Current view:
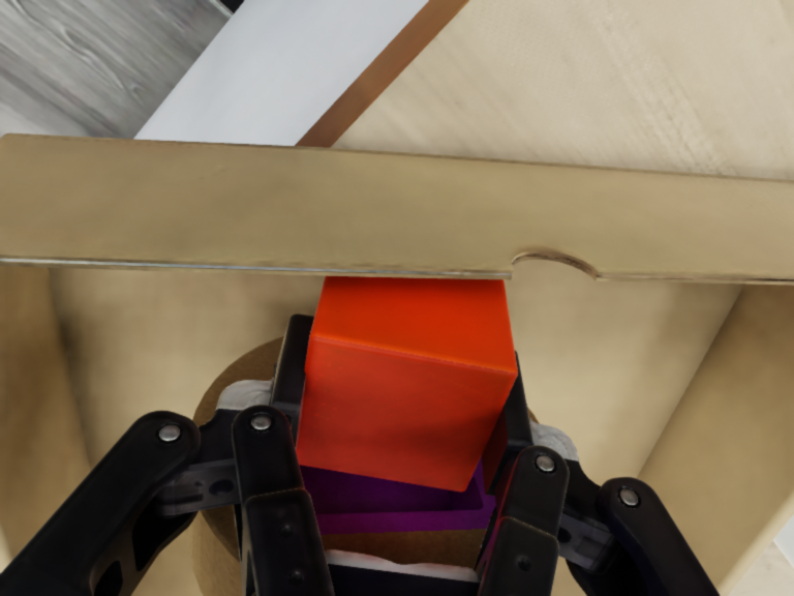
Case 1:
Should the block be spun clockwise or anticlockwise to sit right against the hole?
anticlockwise
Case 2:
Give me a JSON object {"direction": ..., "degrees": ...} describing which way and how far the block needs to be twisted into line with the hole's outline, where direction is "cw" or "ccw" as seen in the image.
{"direction": "ccw", "degrees": 12}
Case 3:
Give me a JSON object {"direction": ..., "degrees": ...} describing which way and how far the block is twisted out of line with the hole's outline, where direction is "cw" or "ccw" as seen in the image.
{"direction": "cw", "degrees": 12}
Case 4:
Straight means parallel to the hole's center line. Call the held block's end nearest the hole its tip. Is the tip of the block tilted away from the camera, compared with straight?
Yes
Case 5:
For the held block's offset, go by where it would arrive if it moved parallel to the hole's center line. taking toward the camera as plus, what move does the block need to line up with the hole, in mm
+5.4 mm
